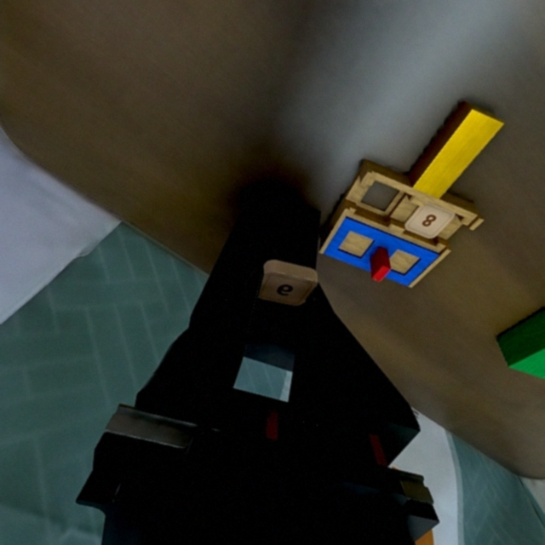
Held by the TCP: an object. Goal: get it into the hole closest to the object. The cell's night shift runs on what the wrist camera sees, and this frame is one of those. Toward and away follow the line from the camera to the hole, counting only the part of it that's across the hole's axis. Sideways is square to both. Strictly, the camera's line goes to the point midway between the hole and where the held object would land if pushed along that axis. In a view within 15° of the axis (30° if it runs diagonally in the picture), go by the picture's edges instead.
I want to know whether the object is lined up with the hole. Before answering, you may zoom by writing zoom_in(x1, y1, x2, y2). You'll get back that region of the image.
zoom_in(230, 220, 330, 320)
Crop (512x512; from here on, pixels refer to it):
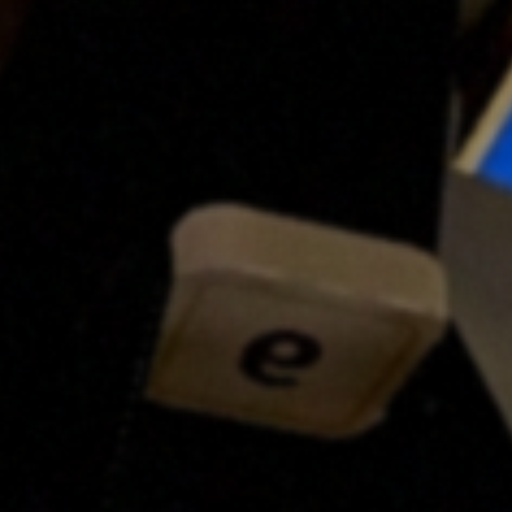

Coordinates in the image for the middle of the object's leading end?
(242, 393)

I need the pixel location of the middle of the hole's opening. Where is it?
(246, 422)

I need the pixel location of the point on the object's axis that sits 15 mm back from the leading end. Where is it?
(284, 324)

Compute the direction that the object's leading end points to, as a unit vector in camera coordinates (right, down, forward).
[-0.28, 0.54, 0.79]

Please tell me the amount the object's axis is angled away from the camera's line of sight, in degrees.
34°

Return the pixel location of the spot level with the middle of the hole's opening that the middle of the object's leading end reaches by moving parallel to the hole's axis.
(237, 402)

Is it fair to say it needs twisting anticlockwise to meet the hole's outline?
No

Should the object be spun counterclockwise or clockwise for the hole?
Clockwise

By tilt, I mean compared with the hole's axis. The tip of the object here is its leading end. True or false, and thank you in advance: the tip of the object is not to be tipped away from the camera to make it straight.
True

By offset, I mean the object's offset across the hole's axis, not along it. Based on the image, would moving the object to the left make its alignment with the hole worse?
Yes

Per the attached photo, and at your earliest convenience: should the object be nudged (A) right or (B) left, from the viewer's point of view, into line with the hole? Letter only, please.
A

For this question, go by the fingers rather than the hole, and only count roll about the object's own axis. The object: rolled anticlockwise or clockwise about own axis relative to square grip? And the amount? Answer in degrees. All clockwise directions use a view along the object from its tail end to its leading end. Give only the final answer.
anticlockwise, 6°

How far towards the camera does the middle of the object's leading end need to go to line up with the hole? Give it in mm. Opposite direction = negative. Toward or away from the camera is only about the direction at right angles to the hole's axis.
2

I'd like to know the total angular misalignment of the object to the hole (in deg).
8°
